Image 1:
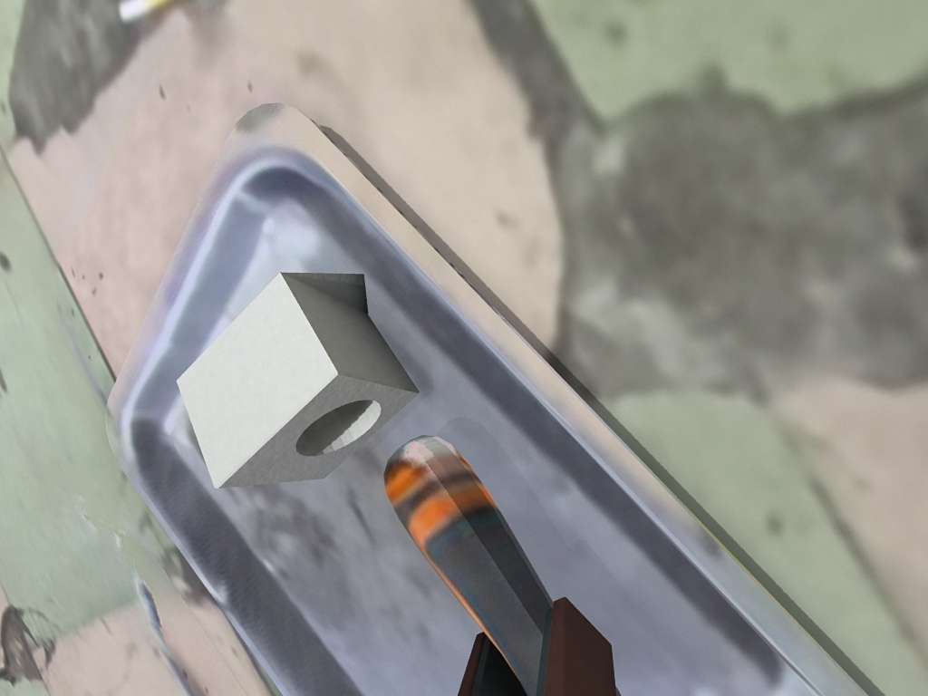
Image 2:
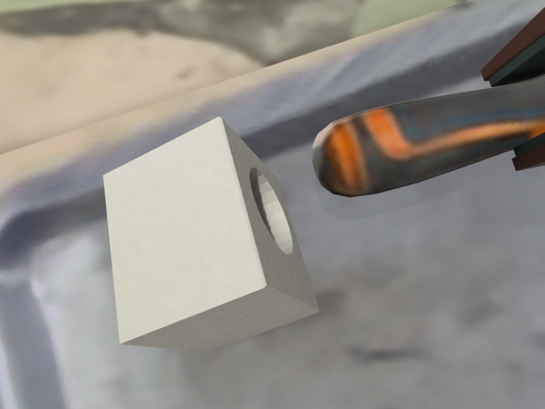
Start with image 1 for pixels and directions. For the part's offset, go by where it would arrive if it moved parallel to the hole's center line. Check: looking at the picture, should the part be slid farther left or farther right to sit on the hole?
Farther left
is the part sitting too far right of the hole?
yes
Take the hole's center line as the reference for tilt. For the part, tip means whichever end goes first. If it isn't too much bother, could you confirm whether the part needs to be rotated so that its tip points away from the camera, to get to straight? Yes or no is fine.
Yes
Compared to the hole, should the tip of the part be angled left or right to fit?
Right.
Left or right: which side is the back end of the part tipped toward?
Right
